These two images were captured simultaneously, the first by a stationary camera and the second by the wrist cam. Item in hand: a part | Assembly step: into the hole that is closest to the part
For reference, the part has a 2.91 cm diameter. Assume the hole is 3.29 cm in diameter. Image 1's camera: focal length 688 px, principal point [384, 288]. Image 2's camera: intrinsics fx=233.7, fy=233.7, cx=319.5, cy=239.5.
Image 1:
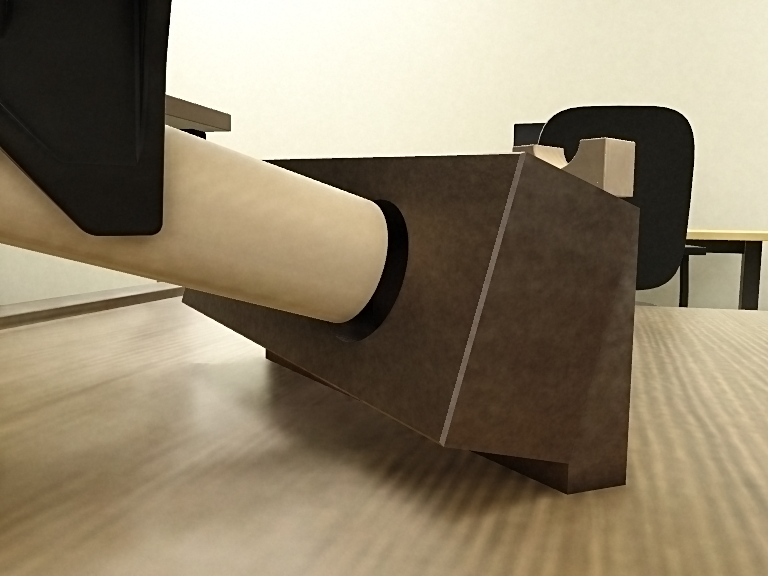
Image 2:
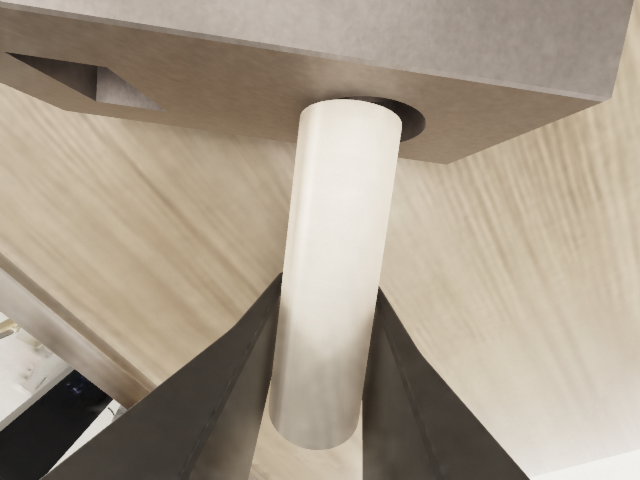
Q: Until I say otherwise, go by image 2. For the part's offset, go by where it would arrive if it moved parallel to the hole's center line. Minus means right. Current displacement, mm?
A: 4.7 mm

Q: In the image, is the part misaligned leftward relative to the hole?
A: Yes

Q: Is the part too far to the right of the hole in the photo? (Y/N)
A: N

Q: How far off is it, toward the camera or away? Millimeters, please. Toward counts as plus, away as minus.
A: +1.9 mm
